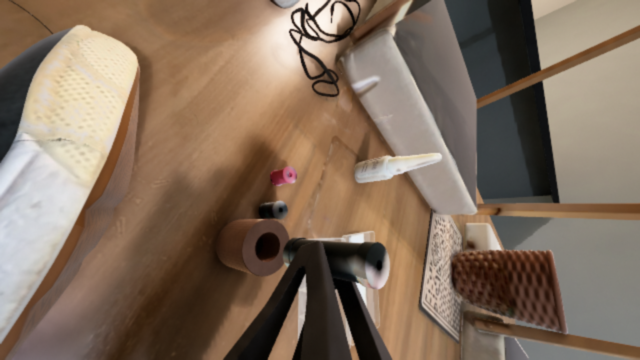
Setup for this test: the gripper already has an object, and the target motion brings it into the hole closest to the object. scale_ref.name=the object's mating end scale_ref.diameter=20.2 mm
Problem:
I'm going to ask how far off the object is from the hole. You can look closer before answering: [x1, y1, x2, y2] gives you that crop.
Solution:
[200, 130, 420, 350]
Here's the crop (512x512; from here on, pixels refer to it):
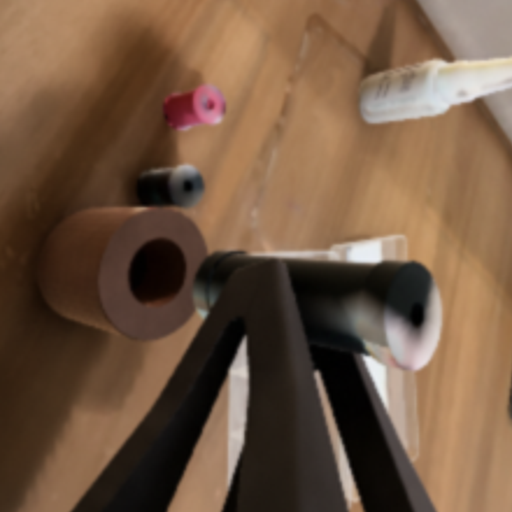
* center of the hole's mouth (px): (158, 272)
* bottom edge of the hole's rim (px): (151, 307)
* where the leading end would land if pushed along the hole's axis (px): (156, 277)
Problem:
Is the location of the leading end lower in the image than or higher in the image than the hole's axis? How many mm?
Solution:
1.7 mm lower
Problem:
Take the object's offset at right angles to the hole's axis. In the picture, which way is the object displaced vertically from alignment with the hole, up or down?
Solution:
Down
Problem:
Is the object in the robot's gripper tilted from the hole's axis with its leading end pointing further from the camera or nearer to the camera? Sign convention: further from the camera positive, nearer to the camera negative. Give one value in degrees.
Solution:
0
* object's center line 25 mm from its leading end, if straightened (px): (284, 296)
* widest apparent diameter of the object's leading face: 76 px
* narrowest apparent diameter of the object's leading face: 56 px
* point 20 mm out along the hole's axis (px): (194, 276)
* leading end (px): (221, 286)
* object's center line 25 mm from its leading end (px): (284, 295)
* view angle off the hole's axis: 32°
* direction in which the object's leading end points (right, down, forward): [-0.70, 0.14, 0.70]
